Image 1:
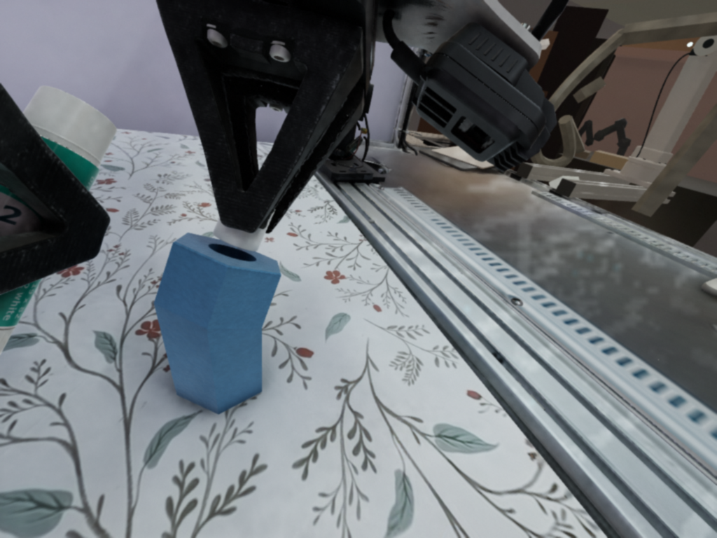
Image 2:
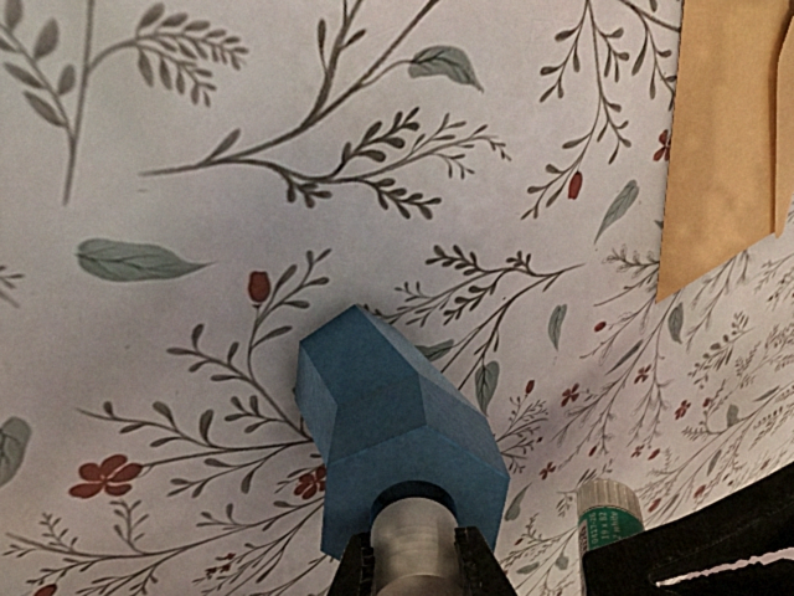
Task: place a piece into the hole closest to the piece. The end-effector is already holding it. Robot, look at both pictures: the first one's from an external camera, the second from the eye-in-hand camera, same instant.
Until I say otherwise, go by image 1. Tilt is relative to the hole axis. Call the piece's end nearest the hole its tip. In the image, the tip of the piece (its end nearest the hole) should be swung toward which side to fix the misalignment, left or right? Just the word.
right
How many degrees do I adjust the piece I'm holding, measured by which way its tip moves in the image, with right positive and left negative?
3°
